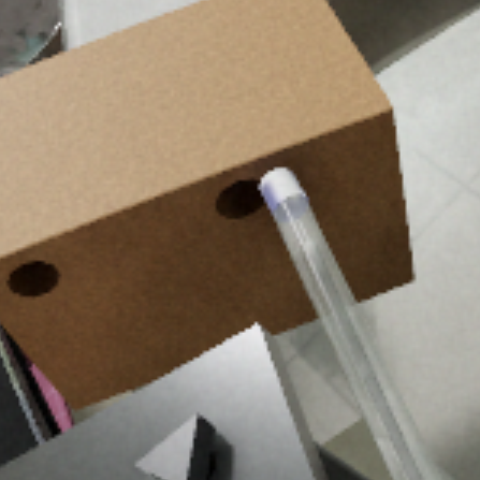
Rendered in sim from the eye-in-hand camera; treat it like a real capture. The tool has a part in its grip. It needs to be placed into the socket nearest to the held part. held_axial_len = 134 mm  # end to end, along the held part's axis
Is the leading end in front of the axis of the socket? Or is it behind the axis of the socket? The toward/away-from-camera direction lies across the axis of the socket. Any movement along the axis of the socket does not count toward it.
In front
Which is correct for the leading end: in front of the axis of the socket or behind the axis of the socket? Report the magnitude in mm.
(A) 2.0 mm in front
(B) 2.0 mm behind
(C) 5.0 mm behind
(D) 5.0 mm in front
D
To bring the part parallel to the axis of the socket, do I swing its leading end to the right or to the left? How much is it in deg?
Right, 1°
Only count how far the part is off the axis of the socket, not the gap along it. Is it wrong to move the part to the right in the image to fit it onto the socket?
Yes
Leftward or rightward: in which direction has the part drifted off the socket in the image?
Rightward
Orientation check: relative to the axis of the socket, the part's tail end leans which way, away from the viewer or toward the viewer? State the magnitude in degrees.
0°
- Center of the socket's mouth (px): (241, 199)
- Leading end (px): (276, 181)
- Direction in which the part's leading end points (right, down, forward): [-0.35, -0.71, 0.61]
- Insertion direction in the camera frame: [-0.34, -0.71, 0.61]
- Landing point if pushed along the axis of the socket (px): (271, 169)
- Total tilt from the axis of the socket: 1°
